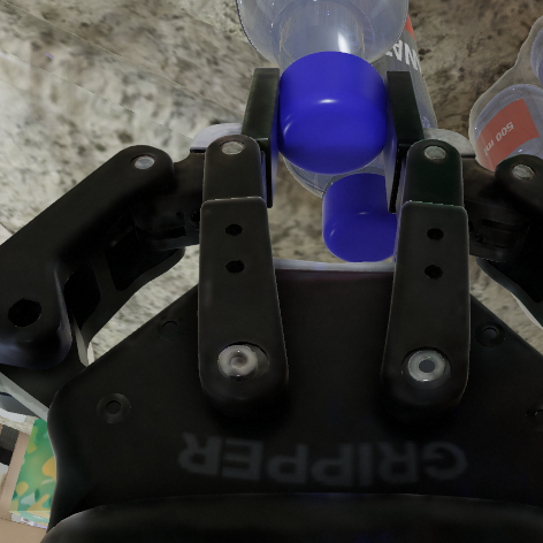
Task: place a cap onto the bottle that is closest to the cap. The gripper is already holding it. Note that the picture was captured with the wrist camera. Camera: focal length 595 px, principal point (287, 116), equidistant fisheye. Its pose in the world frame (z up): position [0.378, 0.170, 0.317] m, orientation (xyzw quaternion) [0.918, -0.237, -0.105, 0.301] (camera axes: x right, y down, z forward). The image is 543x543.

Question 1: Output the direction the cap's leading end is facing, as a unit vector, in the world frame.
[0.06, 0.09, -0.99]
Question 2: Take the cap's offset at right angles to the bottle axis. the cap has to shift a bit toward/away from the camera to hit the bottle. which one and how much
toward, 5.9 mm
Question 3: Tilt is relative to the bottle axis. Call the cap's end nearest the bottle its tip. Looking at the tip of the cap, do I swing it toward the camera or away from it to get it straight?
Away
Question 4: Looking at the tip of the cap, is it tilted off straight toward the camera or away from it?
Toward
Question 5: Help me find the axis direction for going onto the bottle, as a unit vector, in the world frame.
[0.00, 0.00, -1.00]
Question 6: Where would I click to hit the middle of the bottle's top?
(321, 64)
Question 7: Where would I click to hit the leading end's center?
(330, 93)
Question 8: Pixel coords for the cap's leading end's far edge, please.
(330, 132)
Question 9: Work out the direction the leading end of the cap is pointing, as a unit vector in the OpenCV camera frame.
[0.05, -0.69, 0.73]
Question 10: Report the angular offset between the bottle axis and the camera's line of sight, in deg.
32°
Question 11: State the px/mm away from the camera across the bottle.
2.9
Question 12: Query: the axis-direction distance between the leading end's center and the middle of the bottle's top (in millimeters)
6.5 mm
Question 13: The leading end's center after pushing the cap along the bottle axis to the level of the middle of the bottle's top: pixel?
(330, 80)
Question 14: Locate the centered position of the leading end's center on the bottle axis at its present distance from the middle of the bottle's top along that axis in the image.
(321, 76)
